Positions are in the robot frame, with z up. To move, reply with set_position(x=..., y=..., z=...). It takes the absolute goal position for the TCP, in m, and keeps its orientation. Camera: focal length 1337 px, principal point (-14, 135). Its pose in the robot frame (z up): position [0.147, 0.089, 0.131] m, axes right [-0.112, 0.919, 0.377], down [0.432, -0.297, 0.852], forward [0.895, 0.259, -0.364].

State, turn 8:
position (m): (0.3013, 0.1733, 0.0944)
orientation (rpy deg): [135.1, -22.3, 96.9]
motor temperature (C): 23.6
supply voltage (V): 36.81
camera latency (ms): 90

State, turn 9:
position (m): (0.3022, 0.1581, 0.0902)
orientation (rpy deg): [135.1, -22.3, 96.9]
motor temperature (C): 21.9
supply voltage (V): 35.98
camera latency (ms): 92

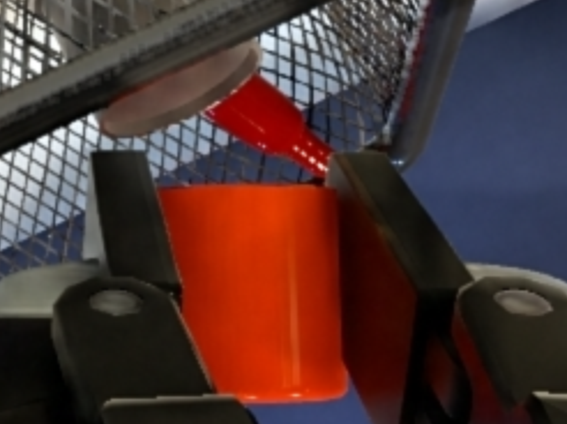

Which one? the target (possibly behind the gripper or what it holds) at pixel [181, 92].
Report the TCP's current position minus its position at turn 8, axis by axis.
(0.0009, -0.0152, -0.0042)
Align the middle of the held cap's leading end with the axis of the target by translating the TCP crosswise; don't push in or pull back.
set_position(x=0.3024, y=0.1584, z=0.0902)
